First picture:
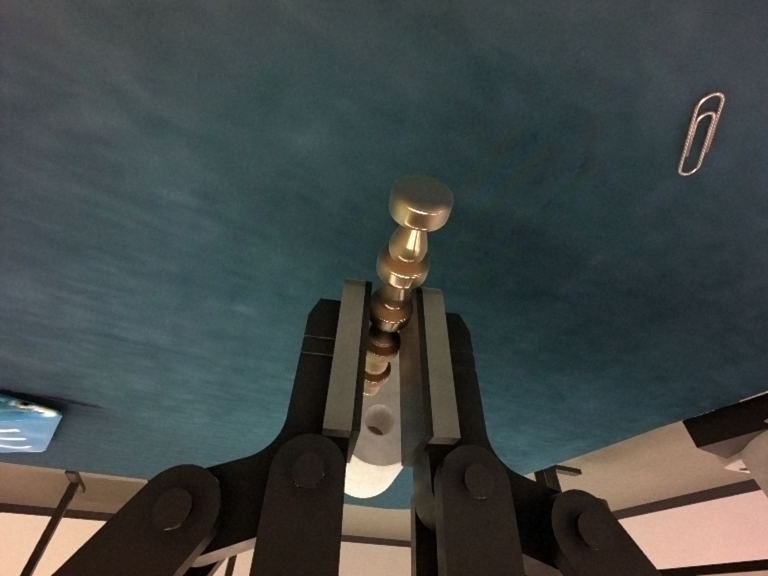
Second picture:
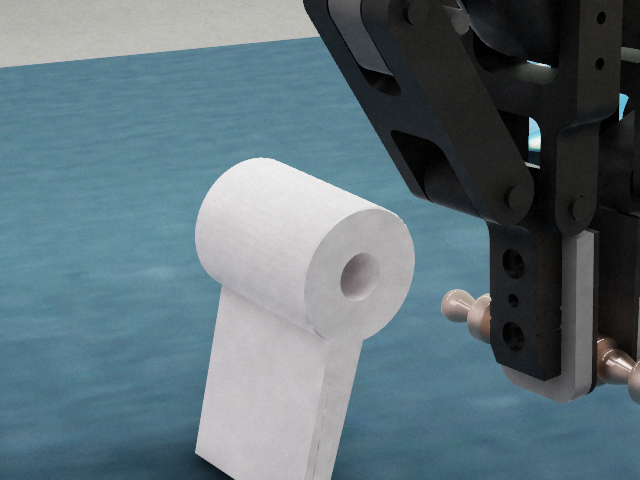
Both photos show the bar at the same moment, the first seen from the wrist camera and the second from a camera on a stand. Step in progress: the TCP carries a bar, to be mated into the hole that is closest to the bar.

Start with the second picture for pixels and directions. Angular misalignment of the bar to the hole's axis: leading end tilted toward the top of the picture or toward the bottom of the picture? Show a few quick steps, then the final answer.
Leading end at (449, 302)
50 mm back along its center line: (610, 365)
If it were straight, that would be at (605, 377)
The difference has a component of 13.5 px toward the top of the picture
At about 4.73 px/mm, that's 13.5 / 4.73 = 2.9 mm
Its rear end leans asin(2.9 / 50) = 3° that way, so its leading end points toward the bottom of the picture
Answer: Down

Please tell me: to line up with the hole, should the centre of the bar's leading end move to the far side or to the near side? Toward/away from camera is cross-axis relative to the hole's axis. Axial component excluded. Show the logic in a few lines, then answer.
The second picture: leading end at (449, 302), hole at (360, 276)
The first picture: leading end at (367, 387), hole at (380, 419)
Let g be the gap along the axis, d the offset away from the second picture's camera, and s the offset downward in the second picture
s ≈ -3.6 mm
In the second picture it looks 21.0 mm out along the axis: 0.7 g + 0.72 d = 21.0
In the first picture it looks -8.2 mm across the axis (right is positive): -0.98 d + 0.18 s = -8.2
Solving: g = 22.1 mm, d = 7.7 mm
Answer: Near side

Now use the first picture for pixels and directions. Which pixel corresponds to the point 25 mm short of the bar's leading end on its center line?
(378, 351)

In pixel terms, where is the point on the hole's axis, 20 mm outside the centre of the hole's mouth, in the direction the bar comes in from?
(390, 396)

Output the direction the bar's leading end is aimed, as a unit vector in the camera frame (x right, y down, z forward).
[-0.16, 0.63, 0.76]

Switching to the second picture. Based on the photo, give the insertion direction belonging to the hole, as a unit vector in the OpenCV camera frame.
[-0.61, -0.29, 0.74]

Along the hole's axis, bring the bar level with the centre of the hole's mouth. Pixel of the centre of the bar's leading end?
(387, 273)

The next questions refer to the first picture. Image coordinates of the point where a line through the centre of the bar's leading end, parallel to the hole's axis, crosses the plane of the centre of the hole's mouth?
(358, 414)
